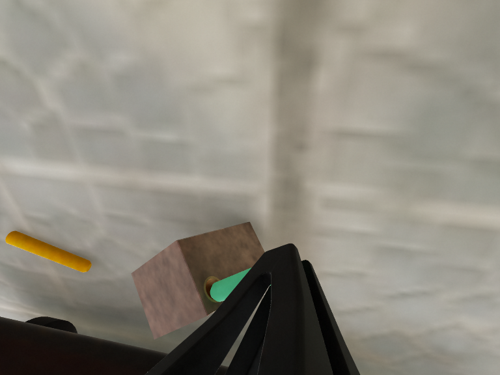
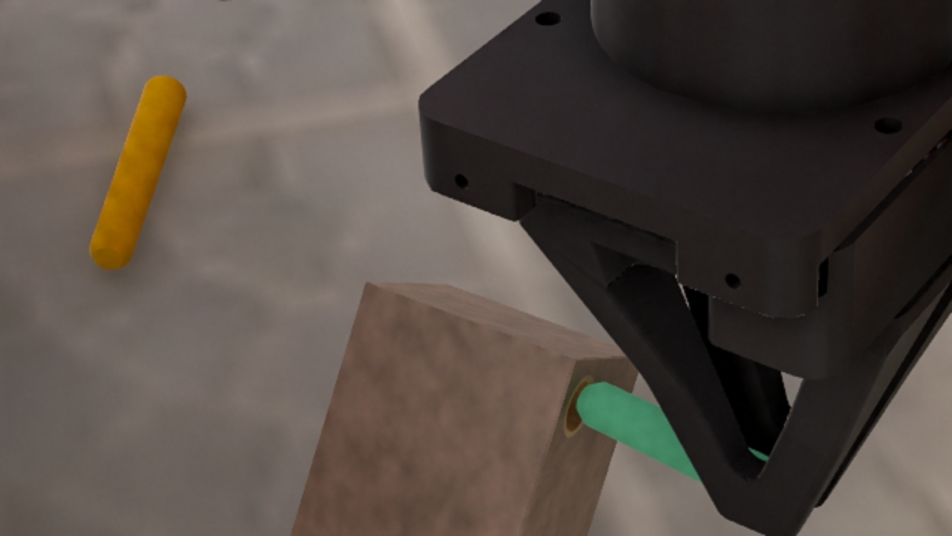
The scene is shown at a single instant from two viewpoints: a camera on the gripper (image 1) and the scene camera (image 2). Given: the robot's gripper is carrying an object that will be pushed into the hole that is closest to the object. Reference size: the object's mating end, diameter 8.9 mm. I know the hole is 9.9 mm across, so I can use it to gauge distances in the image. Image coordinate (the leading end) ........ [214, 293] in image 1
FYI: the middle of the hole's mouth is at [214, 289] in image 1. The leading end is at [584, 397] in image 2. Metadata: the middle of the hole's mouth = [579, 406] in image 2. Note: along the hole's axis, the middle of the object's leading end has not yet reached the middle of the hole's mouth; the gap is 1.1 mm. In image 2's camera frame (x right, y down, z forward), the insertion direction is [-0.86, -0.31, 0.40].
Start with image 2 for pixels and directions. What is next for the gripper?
Swing the object's back end 4.6° up in the image and 3.9° away from the camera, pivoting on its leading end. Shift the object 0.18 cm down in the image and 0.20 cm away from the camera. Then guide it straight in.
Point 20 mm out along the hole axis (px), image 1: [243, 274]
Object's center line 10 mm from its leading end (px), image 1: [230, 287]
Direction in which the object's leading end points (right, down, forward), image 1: [-0.76, 0.43, 0.48]
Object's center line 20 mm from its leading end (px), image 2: [677, 442]
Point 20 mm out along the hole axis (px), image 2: [676, 443]
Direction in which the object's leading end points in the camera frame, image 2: [-0.81, -0.37, 0.46]
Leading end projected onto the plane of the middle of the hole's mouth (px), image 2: [579, 395]
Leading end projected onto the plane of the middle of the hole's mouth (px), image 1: [212, 294]
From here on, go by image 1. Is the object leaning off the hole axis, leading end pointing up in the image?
Yes
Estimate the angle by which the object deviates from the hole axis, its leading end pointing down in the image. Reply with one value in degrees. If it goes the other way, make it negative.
-4.6
